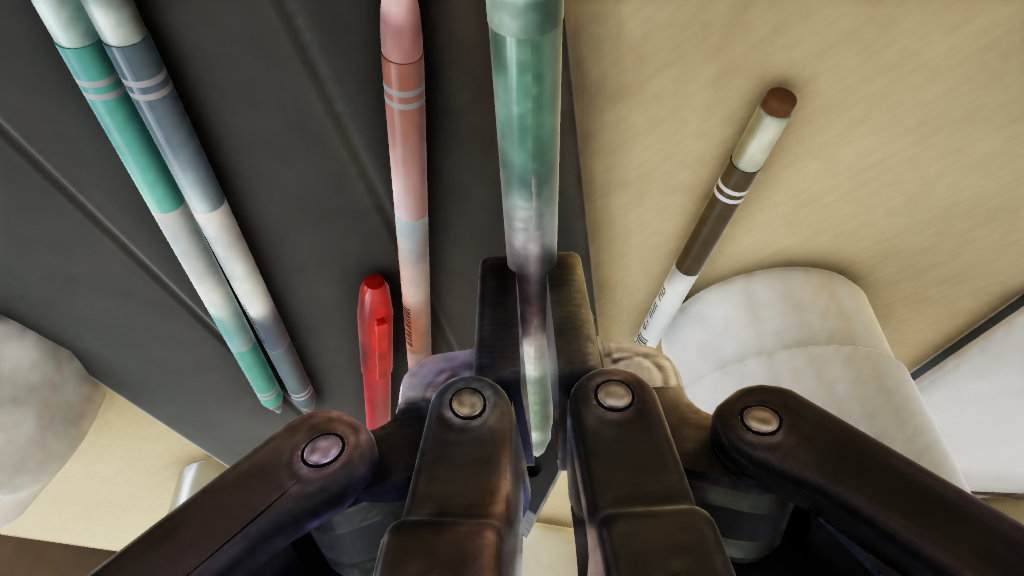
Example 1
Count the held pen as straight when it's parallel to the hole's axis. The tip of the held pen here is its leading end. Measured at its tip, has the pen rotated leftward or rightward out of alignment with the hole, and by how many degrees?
Rightward, 7°

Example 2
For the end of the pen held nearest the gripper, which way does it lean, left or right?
left

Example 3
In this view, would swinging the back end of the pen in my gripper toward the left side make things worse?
Yes

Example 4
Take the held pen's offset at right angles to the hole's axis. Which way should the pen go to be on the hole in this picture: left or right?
left

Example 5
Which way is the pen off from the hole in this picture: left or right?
right

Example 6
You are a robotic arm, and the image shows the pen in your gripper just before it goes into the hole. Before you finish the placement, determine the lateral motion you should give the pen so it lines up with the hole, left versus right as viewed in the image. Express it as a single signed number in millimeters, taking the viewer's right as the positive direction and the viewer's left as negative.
-1.0 mm

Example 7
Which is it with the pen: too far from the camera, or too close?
Too close to the camera, 2.5 mm.

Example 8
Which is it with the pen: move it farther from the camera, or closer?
Move it farther from the camera, 2.5 mm.

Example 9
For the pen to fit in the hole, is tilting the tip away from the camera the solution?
No

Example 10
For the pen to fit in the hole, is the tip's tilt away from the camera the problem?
Yes
